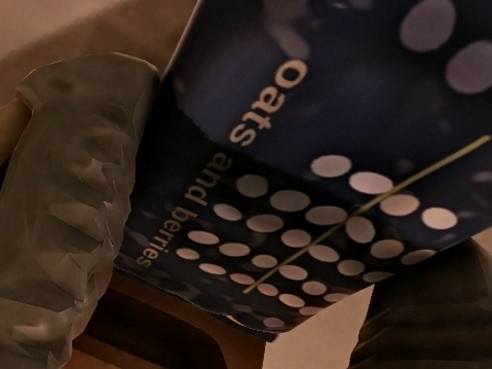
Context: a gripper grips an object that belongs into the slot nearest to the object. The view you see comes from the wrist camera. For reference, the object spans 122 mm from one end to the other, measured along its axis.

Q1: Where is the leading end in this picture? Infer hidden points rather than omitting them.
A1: (175, 299)
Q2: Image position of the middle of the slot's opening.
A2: (137, 327)
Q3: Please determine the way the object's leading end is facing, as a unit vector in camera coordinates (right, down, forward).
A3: [-0.45, 0.54, 0.71]
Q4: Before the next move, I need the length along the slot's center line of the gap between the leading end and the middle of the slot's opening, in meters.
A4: 0.0150
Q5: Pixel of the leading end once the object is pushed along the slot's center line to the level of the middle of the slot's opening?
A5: (155, 314)
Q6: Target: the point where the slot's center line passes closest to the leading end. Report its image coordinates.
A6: (156, 312)
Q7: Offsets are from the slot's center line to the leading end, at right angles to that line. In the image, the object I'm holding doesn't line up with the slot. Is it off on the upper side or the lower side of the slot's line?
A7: upper
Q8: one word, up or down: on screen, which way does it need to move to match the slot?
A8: down
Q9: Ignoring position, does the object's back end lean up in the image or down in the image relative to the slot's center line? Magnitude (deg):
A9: 1.2° down
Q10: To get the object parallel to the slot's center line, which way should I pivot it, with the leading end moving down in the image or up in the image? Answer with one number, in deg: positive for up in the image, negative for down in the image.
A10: -1.2
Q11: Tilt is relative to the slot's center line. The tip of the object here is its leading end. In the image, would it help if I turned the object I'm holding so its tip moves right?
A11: No
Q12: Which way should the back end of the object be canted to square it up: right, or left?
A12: It should be canted right.
